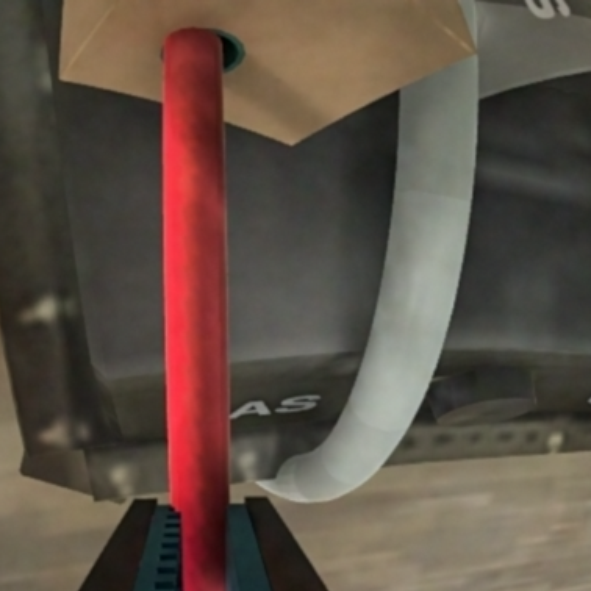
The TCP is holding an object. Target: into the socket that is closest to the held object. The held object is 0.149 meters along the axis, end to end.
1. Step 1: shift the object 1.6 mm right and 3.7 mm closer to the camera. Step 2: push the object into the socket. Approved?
No. That move goes the wrong way. Swing the object's back end 2° right, pivoting on its leading end. Shift the object 1.6 mm right and 3.7 mm farther from the camera. Then push it straight in.

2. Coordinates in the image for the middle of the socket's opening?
(202, 53)

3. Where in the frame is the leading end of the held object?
(192, 44)

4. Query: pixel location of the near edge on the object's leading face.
(191, 27)

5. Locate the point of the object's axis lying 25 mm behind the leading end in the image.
(194, 150)

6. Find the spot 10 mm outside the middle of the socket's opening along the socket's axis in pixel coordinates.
(205, 91)

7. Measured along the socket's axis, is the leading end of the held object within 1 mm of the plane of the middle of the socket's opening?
Yes

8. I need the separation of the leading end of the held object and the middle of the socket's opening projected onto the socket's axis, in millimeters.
0.5

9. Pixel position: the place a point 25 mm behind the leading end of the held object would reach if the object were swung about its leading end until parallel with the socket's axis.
(200, 148)

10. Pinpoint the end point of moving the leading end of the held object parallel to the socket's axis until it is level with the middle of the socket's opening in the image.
(192, 42)
